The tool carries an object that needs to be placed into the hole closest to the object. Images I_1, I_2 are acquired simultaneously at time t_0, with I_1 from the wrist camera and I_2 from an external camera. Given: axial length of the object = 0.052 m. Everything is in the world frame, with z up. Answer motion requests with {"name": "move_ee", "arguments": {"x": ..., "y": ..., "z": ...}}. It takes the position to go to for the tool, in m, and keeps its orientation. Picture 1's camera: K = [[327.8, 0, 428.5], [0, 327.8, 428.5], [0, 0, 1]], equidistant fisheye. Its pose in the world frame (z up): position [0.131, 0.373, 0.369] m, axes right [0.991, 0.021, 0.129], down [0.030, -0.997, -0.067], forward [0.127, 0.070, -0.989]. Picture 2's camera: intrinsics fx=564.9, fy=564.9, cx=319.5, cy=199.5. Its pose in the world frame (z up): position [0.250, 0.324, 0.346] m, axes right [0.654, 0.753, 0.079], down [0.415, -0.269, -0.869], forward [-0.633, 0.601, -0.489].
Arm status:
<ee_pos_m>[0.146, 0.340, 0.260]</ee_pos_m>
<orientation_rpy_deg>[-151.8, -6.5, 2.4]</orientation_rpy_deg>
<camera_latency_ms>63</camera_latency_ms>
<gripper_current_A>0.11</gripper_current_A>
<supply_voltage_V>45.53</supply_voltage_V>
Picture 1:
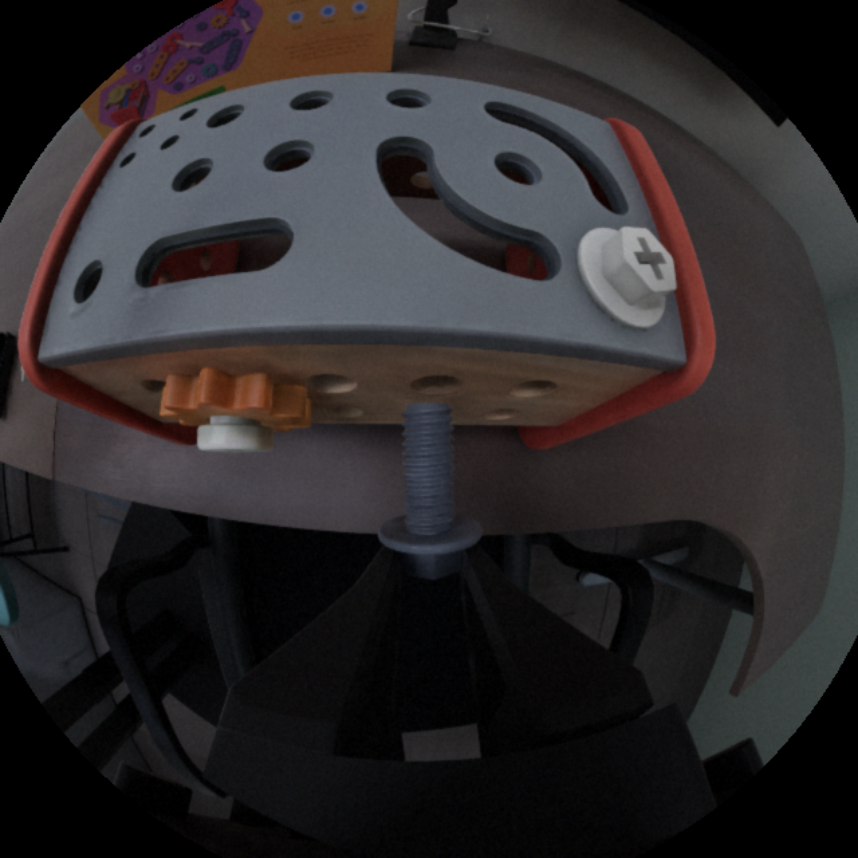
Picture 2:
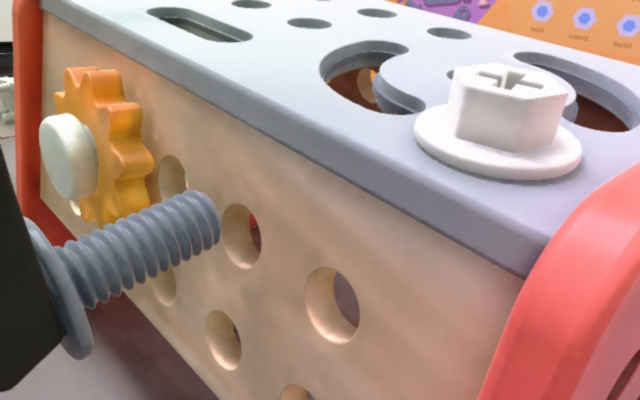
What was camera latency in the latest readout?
63 ms

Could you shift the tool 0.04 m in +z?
{"name": "move_ee", "arguments": {"x": 0.146, "y": 0.340, "z": 0.300}}
